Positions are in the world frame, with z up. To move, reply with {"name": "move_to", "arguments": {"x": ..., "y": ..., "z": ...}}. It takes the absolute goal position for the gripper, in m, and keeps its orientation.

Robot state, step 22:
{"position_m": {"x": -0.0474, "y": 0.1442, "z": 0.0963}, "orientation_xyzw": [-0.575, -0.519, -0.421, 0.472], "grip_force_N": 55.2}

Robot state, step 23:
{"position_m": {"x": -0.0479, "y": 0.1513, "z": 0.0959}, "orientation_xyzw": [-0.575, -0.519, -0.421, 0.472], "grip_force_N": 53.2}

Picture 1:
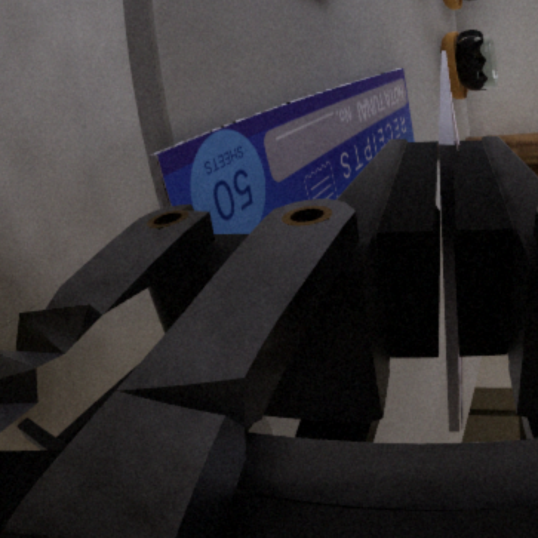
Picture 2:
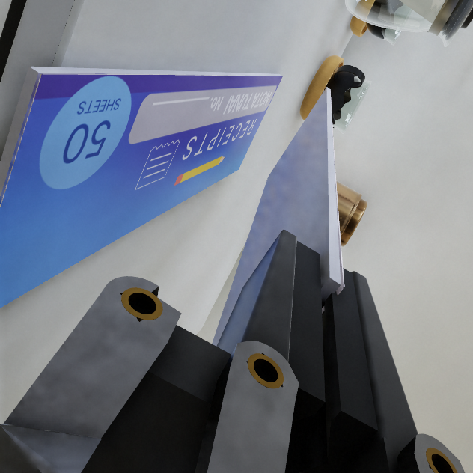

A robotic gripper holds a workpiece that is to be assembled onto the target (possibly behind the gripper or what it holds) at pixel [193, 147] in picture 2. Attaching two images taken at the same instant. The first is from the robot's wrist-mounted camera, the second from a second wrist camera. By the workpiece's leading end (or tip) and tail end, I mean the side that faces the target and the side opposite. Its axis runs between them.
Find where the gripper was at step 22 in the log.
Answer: {"x": -0.0474, "y": 0.1442, "z": 0.0963}
